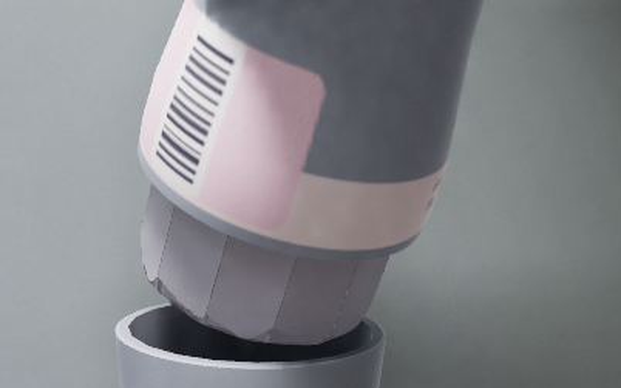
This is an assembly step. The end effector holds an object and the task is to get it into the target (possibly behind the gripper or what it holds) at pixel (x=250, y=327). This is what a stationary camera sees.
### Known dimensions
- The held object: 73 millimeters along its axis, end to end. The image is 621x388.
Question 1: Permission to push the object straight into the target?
Not yet. Tilt the object's upper end 13 degrees left and 20 degrees farther from the camera, pivoting on its bottom. Then push it straight in.
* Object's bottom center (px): [253, 274]
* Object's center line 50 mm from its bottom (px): [328, 29]
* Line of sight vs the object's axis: 59 degrees
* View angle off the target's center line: 75 degrees
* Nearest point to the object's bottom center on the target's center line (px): [251, 274]
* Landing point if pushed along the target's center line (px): [251, 327]
